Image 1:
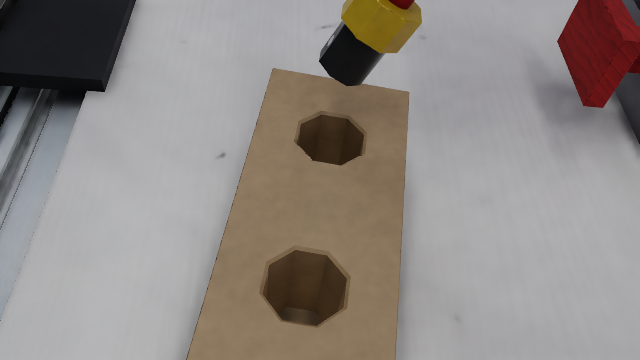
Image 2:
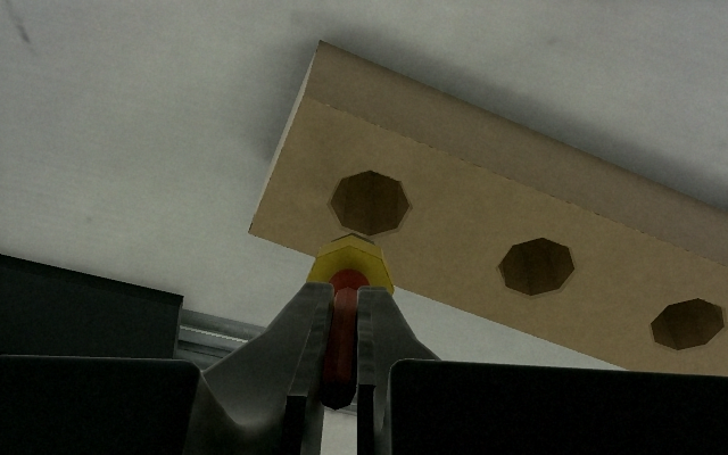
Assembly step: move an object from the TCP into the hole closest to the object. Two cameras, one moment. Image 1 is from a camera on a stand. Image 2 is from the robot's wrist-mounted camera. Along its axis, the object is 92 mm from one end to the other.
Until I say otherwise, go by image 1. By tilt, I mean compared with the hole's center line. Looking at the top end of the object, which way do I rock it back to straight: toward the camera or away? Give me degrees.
Toward the camera, 8°

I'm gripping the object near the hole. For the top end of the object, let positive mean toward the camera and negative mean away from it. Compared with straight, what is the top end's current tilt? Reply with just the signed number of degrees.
-8

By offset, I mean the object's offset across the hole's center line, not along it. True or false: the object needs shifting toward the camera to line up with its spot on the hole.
True

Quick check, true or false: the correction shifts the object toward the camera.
True

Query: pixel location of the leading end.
[339, 68]

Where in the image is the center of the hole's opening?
[331, 137]

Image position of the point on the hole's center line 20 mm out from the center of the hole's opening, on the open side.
[338, 96]

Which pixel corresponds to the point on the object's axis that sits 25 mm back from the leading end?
[384, 10]

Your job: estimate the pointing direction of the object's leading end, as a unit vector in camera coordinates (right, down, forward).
[-0.52, 0.60, 0.61]

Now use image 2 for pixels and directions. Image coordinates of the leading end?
[352, 261]

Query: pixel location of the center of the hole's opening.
[369, 205]

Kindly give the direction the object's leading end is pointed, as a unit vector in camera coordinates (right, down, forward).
[0.01, -0.19, 0.98]

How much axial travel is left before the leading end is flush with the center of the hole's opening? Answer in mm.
29.1 mm

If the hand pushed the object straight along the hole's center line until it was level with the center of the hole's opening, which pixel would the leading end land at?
[358, 205]

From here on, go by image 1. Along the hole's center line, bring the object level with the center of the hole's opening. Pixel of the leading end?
[329, 130]
